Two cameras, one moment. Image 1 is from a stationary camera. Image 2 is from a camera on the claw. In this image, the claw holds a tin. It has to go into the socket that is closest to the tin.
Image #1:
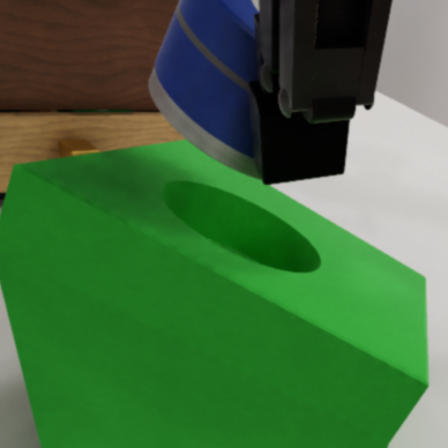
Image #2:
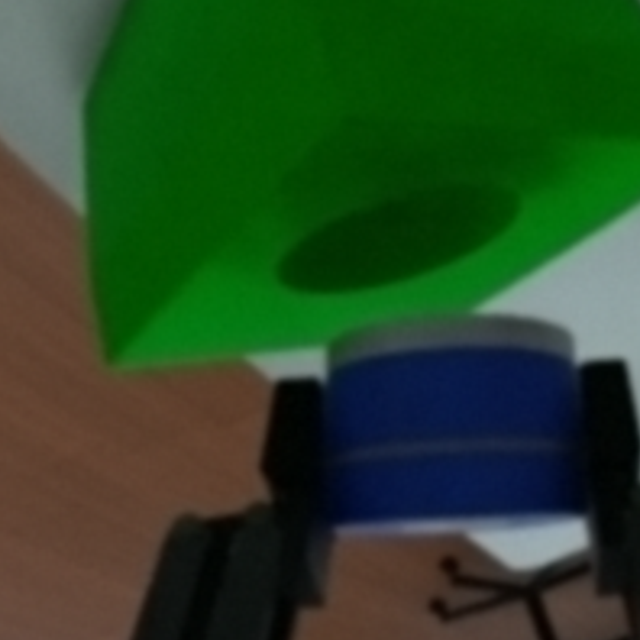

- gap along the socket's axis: 22.3 mm
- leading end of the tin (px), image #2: (450, 347)
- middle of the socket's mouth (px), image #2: (400, 244)
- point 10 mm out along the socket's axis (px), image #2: (417, 298)
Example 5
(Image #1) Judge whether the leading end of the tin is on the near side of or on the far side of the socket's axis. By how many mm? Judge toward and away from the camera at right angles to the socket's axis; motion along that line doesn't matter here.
near side, 3.8 mm
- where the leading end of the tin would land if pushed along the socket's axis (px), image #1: (198, 207)
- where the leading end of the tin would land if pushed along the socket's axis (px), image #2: (407, 215)
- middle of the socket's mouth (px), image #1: (246, 225)
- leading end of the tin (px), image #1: (232, 126)
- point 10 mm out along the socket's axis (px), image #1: (262, 193)
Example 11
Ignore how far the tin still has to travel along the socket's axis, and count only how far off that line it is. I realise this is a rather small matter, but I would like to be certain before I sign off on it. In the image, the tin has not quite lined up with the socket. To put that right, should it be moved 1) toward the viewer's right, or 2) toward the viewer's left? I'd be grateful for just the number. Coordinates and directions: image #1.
1
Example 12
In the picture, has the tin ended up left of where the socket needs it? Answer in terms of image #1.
Yes
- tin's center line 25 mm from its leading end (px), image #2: (457, 513)
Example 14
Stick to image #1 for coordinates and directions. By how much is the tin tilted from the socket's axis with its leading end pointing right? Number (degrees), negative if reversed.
-4
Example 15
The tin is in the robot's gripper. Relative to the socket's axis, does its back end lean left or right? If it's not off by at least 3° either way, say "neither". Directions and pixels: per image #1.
right
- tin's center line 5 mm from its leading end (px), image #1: (242, 109)
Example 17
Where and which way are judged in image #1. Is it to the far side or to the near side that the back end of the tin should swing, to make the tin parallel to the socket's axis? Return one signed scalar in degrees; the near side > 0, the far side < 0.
-14
